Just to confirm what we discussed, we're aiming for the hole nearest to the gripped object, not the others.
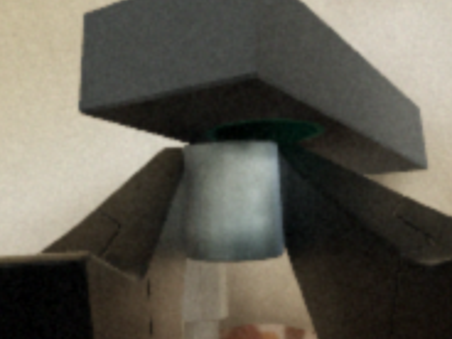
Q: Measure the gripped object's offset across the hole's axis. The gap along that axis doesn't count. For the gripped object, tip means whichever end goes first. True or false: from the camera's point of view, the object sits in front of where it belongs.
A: False
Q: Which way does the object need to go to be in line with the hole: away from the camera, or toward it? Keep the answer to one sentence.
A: It needs to go toward the camera.
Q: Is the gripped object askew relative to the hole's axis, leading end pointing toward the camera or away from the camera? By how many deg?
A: toward, 6 degrees
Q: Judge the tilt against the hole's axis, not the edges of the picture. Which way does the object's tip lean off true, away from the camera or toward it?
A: Toward
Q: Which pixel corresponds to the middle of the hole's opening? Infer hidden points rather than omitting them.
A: [264, 133]
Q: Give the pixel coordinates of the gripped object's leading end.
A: [229, 144]
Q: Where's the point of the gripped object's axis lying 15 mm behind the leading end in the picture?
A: [232, 221]
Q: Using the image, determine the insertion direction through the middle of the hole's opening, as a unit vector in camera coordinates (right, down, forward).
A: [-0.01, -0.95, 0.31]
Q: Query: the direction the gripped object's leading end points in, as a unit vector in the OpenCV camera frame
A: [-0.03, -0.98, 0.21]
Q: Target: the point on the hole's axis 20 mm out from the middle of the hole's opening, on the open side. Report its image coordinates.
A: [269, 241]
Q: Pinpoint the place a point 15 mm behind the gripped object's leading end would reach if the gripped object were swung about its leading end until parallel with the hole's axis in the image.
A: [231, 221]
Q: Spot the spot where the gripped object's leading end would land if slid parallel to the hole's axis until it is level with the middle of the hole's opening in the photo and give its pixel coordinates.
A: [228, 138]
